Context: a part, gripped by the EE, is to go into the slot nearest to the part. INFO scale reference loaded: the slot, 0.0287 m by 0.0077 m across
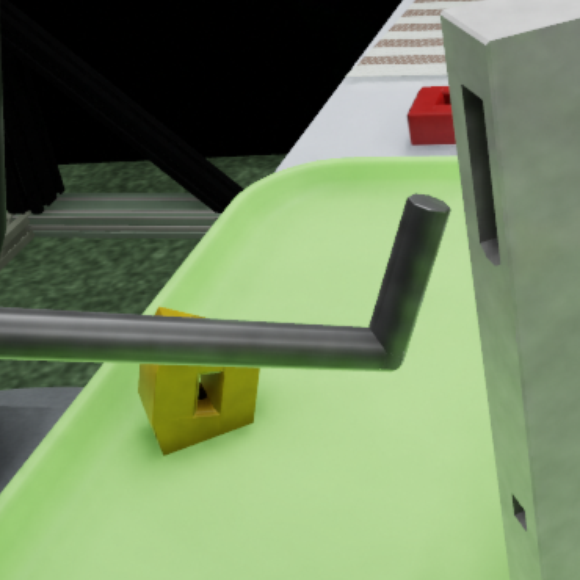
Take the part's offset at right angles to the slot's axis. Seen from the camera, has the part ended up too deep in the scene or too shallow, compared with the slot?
Too shallow

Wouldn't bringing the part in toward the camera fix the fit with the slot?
No

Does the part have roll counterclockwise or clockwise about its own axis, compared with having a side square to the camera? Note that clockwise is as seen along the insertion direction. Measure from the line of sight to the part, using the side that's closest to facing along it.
clockwise

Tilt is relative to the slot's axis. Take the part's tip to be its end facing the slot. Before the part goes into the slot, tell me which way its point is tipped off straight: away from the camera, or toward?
Away

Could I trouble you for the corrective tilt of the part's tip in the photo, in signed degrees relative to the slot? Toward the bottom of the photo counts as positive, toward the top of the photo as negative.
-20°

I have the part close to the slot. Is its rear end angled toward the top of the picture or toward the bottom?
Top

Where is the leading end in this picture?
(422, 288)

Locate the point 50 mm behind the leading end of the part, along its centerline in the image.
(65, 261)

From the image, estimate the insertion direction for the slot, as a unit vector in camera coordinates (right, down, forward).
[0.90, -0.29, 0.31]

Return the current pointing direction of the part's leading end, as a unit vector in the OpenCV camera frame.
[0.85, 0.08, 0.52]

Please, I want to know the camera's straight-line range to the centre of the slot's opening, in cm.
17.7 cm

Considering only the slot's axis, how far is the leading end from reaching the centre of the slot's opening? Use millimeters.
14 mm

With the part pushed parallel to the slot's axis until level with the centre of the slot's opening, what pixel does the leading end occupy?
(510, 259)
